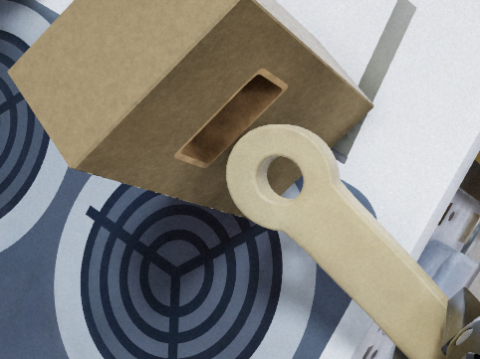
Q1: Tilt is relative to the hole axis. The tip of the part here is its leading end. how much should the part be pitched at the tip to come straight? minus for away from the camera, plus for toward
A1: -21°
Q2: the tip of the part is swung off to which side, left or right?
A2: left
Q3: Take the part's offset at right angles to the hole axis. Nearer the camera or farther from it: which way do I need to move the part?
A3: Farther from it.
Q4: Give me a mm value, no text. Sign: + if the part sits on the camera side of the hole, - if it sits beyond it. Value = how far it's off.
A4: 2
